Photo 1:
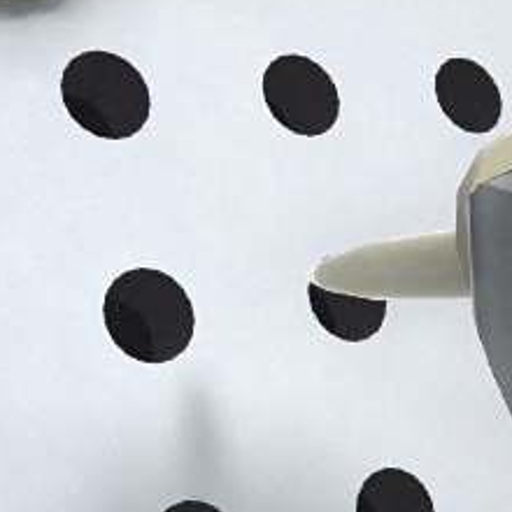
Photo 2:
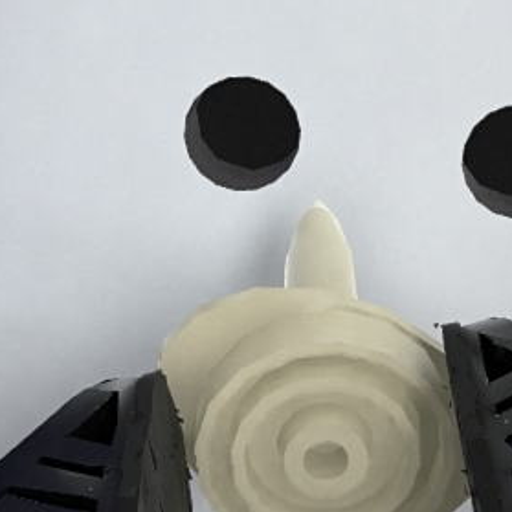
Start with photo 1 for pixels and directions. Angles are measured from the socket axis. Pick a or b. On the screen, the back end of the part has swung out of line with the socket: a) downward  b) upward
a

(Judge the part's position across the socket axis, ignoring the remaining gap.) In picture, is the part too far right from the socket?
Yes

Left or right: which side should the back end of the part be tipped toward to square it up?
Left

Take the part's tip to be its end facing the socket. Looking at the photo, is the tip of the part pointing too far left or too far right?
It's pointing too far left.
